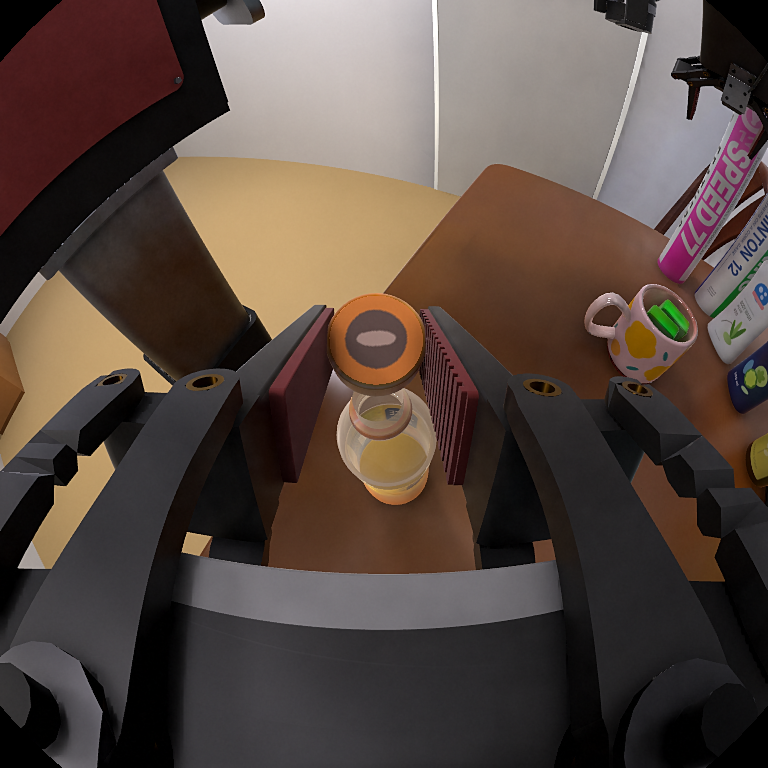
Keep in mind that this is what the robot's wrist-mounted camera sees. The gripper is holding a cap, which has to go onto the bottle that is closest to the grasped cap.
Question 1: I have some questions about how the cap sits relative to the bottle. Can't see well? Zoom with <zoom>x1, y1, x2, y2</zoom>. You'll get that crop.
<zoom>250, 240, 480, 470</zoom>
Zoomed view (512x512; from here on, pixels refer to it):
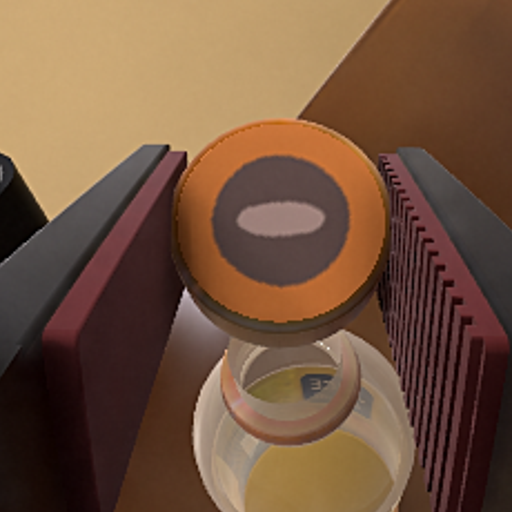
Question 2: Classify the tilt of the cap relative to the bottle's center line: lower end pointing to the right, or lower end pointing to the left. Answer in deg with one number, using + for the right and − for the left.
-2
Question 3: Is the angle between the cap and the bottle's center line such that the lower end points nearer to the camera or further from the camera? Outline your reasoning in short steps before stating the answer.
Lower end at [281, 245]
10 mm back along its center line: [281, 226]
If it were straight, that would be at [274, 209]
The difference has a component of 16.5 px nearer to the camera
At about 5.73 px/mm, that's 16.5 / 5.73 = 2.9 mm
Its back end leans asin(2.9 / 10) = 17° that way, so its lower end points further from the camera
So: Further
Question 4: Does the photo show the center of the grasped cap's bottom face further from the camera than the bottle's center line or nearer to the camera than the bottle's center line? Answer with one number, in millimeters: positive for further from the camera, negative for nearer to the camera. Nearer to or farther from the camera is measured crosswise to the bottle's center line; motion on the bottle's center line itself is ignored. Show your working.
Lower end at [281, 245], bottle at [288, 369]
Gap along the axis ≈ 67.8 mm
Pushed straight on, it lands at [308, 396]
Its miss has a component of 31.4 px nearer to the camera
Scale that way ≈ 3.91 px/mm
Offset = 31.4 / 3.91 = 8.0 mm
So: -8.0
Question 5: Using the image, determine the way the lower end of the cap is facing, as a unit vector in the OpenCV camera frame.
[-0.02, 0.17, 0.98]
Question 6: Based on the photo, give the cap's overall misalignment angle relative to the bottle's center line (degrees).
17
